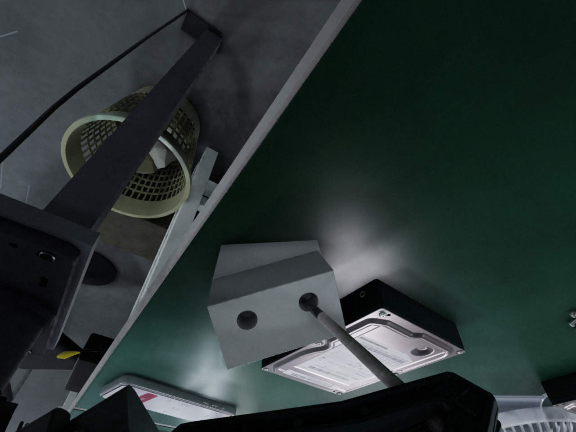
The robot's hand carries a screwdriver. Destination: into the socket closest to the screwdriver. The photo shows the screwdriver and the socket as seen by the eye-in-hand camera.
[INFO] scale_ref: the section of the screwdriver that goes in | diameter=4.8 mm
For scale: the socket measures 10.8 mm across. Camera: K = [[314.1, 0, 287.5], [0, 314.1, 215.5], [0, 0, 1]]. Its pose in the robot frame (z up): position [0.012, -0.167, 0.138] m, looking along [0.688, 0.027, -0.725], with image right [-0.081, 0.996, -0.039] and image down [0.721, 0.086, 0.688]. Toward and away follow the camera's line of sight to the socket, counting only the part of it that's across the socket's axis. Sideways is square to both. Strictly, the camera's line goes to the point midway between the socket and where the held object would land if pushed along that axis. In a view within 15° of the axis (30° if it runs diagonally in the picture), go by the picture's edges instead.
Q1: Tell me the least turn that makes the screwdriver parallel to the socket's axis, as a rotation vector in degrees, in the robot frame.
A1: [11, 4, 7]

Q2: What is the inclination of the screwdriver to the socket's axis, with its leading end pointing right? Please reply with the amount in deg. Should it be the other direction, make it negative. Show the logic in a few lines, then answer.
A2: Leading end at (309, 305)
50 mm back along its center line: (367, 357)
If it were straight, that would be at (339, 369)
The difference has a component of 30.8 px right
At about 2.7 px/mm, that's 30.8 / 2.7 = 11.4 mm
Its back end leans asin(11.4 / 50) = 13° that way, so its leading end points left
Answer: -13

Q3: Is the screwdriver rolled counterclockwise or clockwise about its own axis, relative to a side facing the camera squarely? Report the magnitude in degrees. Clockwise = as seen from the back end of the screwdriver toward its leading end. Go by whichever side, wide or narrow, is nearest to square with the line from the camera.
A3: Unclear from this view: probably between 39° clockwise and 10° clockwise. I'd look again from closer, or from another side.

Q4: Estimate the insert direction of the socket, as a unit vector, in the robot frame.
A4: [0.54, -0.14, -0.83]

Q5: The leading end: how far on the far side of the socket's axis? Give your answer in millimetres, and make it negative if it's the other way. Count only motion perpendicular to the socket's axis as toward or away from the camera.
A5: 0.4

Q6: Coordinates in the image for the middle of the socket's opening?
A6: (308, 302)

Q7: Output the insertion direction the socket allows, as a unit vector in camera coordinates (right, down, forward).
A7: [-0.15, -0.19, 0.97]

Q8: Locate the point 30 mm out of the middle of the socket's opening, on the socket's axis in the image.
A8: (323, 333)

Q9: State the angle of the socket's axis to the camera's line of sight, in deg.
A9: 29°

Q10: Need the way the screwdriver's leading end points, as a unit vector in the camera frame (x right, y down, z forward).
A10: [-0.37, -0.13, 0.92]

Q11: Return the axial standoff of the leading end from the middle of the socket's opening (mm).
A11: 2.3 mm

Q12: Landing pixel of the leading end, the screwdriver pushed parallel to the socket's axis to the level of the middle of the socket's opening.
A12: (308, 303)
